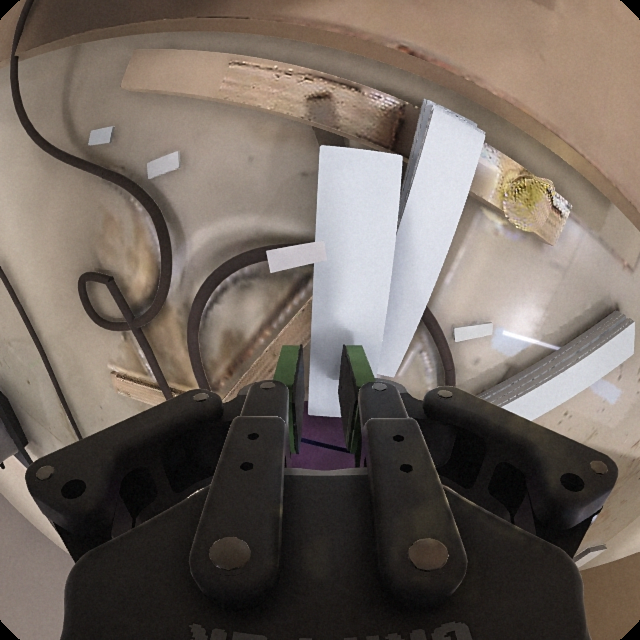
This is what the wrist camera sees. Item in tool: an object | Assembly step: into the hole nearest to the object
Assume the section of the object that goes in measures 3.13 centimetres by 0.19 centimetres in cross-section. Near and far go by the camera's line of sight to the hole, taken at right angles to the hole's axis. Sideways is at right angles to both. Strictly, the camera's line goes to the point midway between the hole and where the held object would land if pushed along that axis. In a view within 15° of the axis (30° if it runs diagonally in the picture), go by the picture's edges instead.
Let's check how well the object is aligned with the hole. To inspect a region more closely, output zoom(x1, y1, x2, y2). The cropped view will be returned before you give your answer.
zoom(240, 160, 600, 520)
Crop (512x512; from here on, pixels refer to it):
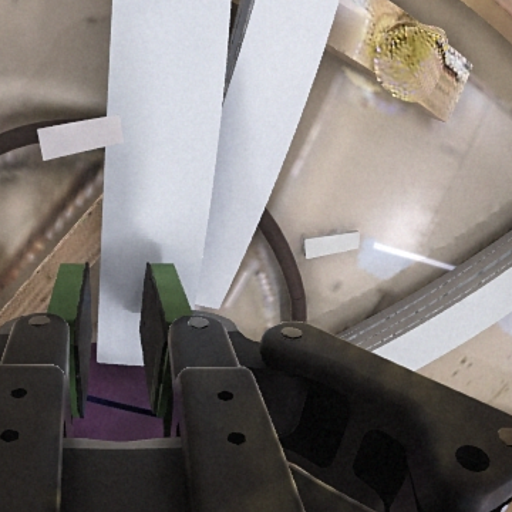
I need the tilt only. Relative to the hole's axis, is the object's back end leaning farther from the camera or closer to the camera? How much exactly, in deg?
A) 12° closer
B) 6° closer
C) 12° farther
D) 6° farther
D
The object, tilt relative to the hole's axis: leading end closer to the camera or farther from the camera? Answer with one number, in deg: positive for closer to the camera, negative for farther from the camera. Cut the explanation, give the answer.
6
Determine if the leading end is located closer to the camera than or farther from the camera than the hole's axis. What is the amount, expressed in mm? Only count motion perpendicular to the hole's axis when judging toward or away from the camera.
Farther, 14.0 mm
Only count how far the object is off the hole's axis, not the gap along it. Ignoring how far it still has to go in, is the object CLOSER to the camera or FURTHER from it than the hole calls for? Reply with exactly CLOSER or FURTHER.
FURTHER
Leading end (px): [140, 365]
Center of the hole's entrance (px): [128, 408]
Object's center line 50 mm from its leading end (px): [151, 231]
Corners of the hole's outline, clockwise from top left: [83, 394], [172, 414], [172, 420], [82, 399]
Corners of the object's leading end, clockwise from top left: [96, 361], [182, 365], [183, 368], [96, 364]
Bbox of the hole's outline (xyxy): [82, 394, 172, 420]
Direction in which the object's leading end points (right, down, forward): [-0.05, 0.95, 0.31]
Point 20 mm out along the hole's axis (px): [147, 371]
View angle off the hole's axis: 40°
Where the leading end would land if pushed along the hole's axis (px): [133, 378]
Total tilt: 17°
